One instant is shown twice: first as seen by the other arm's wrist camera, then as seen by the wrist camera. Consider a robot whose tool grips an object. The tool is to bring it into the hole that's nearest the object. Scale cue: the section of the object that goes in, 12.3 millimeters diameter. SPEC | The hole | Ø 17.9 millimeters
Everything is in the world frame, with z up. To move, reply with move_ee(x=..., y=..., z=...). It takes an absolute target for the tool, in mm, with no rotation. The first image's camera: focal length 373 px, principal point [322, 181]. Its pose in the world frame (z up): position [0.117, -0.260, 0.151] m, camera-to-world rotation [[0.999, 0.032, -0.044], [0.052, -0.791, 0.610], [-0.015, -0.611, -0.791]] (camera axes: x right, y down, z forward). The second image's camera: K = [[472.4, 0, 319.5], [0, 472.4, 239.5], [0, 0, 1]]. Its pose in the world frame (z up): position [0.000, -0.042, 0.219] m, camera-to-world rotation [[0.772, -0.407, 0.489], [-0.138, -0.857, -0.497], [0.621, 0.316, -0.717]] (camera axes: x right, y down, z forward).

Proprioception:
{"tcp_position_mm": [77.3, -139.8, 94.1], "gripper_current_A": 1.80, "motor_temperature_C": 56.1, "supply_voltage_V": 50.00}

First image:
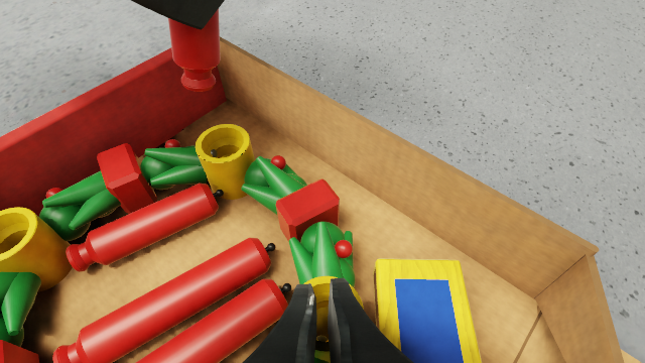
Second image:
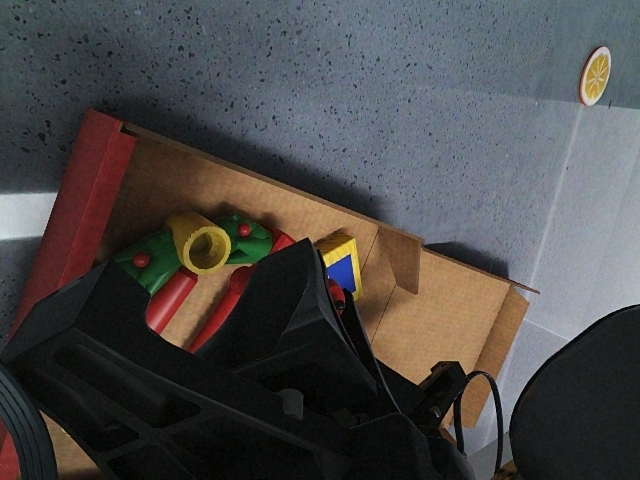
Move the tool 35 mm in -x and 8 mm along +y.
move_ee(x=42.3, y=-131.8, z=94.1)
